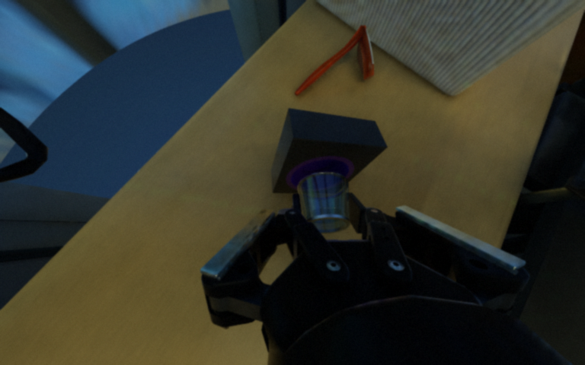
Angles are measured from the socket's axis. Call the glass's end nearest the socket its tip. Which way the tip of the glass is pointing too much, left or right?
It points too much to the right.

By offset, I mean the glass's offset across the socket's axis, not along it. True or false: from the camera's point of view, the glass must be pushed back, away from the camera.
False

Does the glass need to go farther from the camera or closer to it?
Closer to the camera, by 9.2 mm.

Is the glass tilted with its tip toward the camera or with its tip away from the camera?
It's tilted 8.2° with its tip away from the camera.
